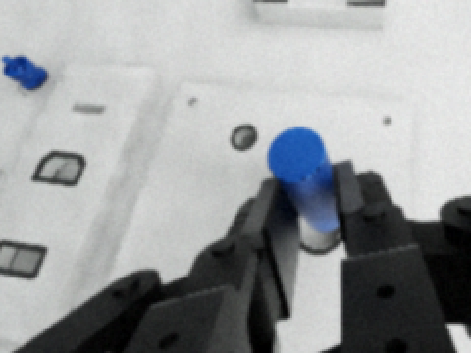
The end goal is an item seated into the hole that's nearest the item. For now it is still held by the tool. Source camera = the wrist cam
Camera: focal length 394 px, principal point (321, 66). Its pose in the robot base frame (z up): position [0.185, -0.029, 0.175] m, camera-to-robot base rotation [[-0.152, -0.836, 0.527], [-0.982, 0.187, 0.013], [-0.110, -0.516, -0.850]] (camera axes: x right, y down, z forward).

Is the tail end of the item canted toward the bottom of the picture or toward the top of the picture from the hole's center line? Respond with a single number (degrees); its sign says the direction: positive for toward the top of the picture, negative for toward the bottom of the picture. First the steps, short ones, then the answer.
Bottom at (325, 210)
30 mm back along its center line: (309, 179)
If it were straight, that would be at (314, 190)
The difference has a component of 10.9 px toward the top of the picture
At about 3.32 px/mm, that's 10.9 / 3.32 = 3.3 mm
Its tail end leans asin(3.3 / 30) = 6° that way, so its bottom points toward the bottom of the picture
Answer: 6
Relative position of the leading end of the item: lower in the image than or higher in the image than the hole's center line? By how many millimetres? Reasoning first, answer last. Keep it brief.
Bottom at (325, 210), hole at (318, 224)
Gap along the axis ≈ 9.3 mm
Pushed straight in, it lands at (327, 215)
Its miss has a component of 8.6 px toward the top of the picture
Scale that way ≈ 2.75 px/mm
Offset = 8.6 / 2.75 = 3.1 mm
Answer: 3.1 mm higher
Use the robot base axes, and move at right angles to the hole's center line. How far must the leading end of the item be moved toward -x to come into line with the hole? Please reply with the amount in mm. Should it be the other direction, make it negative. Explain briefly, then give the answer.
Move to the right ≈ -3.4 mm, along [-0.15, -0.99, 0.00]
Move toward the bottom of the picture ≈ 3.1 mm, along [-0.99, 0.15, 0.00]
x: -3.4 × -0.15 + 3.1 × -0.99 = -2.6 mm
Answer: 2.6
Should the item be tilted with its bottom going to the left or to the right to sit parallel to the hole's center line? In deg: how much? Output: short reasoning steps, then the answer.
Bottom at (325, 210)
30 mm back along its center line: (309, 179)
If it were straight, that would be at (314, 190)
The difference has a component of 5.8 px to the left
At about 3.26 px/mm, that's 5.8 / 3.26 = 1.8 mm
Its tail end leans asin(1.8 / 30) = 3° that way, so its bottom points to the right
Answer: 3° left
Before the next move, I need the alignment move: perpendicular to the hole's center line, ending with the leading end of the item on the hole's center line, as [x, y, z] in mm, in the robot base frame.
[-2.6, 3.8, 0.0]
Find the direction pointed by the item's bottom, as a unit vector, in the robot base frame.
[-0.12, -0.04, -0.99]
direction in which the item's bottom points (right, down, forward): [0.17, 0.60, 0.78]
